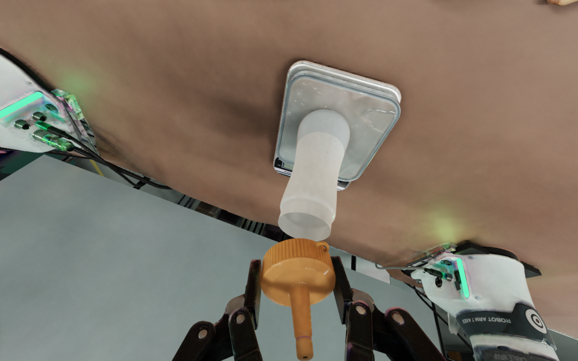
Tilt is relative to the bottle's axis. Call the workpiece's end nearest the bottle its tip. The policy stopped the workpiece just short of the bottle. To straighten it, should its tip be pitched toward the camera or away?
Its tip should be pitched toward the camera.
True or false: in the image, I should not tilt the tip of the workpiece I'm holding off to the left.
True
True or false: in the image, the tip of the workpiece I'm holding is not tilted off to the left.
False
